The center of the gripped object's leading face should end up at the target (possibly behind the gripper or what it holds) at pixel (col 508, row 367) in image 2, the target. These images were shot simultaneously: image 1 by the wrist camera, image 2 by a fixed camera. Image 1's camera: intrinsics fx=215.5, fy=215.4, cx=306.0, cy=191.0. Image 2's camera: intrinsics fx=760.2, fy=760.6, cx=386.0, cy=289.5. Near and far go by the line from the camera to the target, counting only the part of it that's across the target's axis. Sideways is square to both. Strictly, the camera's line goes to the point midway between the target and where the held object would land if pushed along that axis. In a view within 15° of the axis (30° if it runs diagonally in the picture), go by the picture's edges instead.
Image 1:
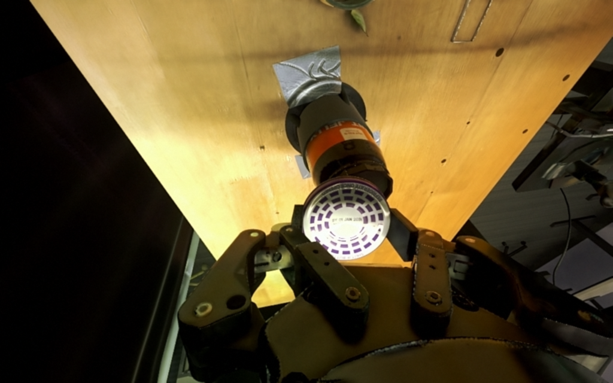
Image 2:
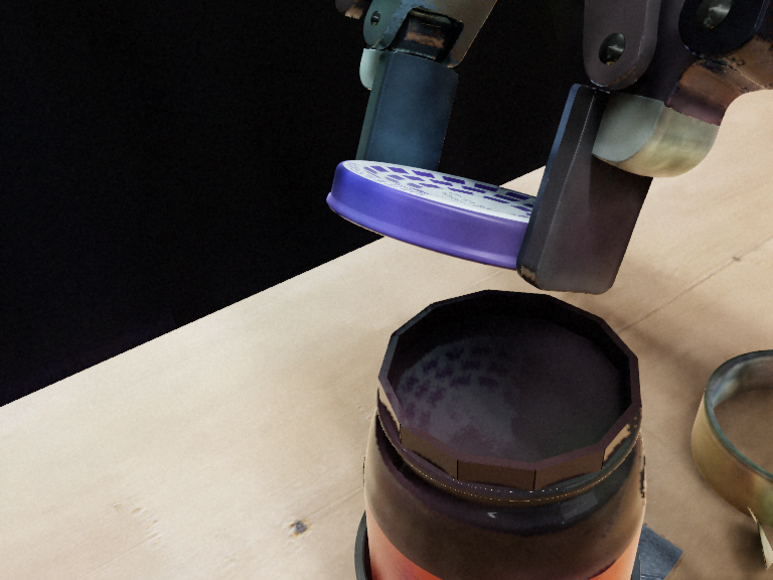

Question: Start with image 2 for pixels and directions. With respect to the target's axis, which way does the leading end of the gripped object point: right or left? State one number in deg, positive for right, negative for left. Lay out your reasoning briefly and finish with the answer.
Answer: Leading end at (465, 232)
10 mm back along its center line: (476, 190)
If it were straight, that would be at (465, 194)
The difference has a component of 9.7 px right
At about 4.42 px/mm, that's 9.7 / 4.42 = 2.2 mm
Its rear end leans asin(2.2 / 10) = 13° that way, so its leading end points left
Answer: -13
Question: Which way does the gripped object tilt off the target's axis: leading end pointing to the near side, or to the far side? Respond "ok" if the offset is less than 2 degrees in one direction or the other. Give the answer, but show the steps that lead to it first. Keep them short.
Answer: If it were straight, the gripped object would be seen about 57° from end-on
It's seen about 81° from end-on
Its rear end leans 81 - 57 = 24° to the far side, so its leading end points to the near side
Answer: Near side
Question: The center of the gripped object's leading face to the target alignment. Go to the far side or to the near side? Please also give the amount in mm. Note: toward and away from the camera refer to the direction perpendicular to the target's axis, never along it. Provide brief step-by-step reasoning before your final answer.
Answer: Image 2: leading end at (465, 232), target at (508, 367)
Image 1: leading end at (344, 217), target at (360, 196)
Let g be the gap along the axis, d the offset away from image 2's camera, and s the offset to the right in image 2
s ≈ -11.0 mm
In image 2 it looks 30.5 mm out along the axis: 0.73 g + 0.68 d + 0.03 s = 30.5
In image 1 it looks 10.0 mm out along the axis: 0.78 g - 0.58 d - 0.24 s = 10.0
Solving: g = 24.0 mm, d = 19.6 mm
Answer: 19.6 mm to the near side
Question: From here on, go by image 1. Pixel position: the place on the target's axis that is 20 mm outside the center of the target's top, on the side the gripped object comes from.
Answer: (368, 213)
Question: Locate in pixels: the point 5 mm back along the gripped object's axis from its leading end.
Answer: (345, 221)
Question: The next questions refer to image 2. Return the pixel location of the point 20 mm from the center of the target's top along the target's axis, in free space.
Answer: (512, 298)
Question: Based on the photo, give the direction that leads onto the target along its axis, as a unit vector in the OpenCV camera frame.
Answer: [0.05, 0.80, 0.60]
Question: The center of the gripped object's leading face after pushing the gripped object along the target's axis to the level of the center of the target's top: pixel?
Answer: (464, 312)
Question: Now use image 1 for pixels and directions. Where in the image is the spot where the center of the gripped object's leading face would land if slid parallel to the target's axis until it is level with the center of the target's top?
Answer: (336, 195)
